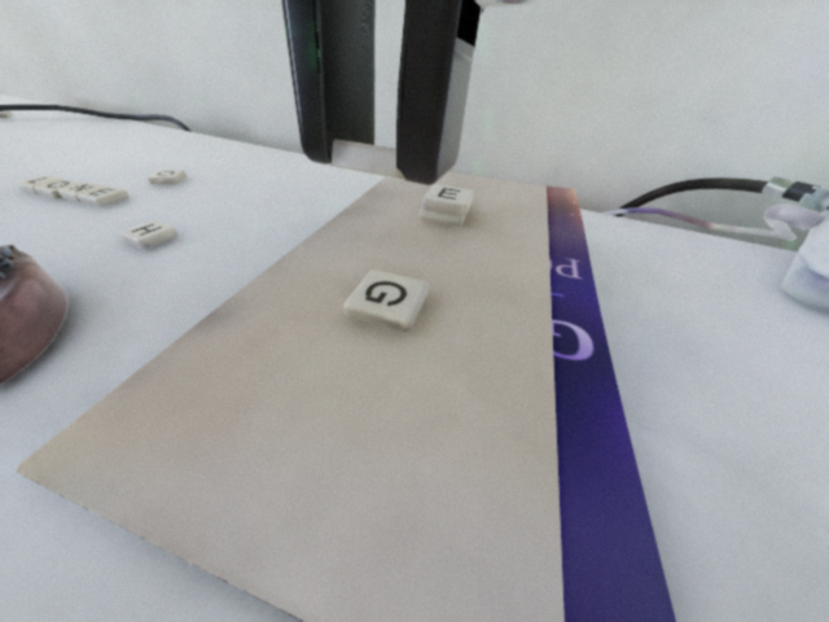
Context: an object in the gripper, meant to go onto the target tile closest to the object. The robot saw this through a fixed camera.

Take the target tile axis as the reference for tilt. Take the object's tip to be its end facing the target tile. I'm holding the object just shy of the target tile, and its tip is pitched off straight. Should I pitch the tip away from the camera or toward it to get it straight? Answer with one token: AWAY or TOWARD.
AWAY
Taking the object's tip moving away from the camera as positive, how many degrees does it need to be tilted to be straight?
16.7°
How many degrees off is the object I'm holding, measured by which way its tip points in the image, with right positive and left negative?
-8.9°
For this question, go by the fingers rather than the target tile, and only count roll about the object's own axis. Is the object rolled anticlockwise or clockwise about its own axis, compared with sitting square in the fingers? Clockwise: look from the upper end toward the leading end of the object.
clockwise
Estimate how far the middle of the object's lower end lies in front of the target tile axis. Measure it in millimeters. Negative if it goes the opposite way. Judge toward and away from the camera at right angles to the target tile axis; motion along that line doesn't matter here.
-5
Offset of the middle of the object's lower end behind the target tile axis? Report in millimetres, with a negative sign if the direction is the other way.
5
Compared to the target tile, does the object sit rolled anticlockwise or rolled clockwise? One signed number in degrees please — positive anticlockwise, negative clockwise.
-8.4
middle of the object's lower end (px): (383, 175)
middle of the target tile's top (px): (388, 292)
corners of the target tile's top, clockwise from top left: (371, 267), (430, 280), (408, 323), (340, 304)
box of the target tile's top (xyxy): [340, 267, 430, 323]
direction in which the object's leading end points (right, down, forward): [-0.17, 0.90, 0.41]
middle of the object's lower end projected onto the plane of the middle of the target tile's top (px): (386, 280)
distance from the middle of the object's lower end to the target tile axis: 5 mm
